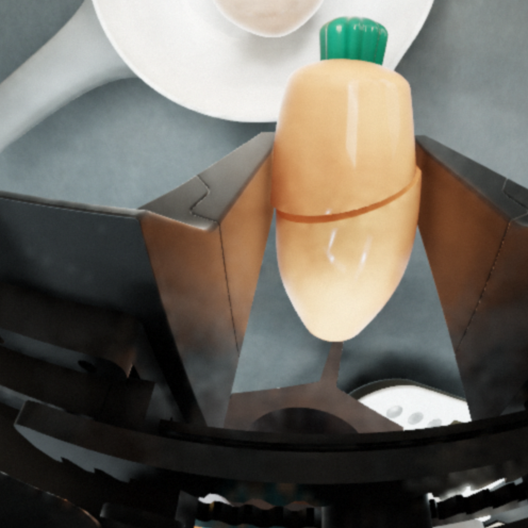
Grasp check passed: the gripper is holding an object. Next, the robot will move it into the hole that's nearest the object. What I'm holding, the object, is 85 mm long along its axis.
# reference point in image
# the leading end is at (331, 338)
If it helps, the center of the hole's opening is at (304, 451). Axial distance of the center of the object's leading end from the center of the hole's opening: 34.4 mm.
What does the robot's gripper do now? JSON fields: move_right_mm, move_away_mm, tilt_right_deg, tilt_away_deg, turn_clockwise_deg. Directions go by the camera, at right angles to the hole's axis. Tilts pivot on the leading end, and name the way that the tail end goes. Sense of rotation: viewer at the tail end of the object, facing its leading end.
{"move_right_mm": -2.1, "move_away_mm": -17.2, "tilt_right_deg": 2, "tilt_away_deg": -12, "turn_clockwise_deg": 0}
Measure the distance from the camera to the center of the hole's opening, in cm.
13.3 cm
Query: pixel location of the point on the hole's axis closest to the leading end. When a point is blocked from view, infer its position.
(316, 381)
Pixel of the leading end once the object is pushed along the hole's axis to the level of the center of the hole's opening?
(319, 411)
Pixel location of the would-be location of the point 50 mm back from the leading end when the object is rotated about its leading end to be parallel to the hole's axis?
(355, 168)
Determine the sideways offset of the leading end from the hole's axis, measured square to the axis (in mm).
17.4 mm
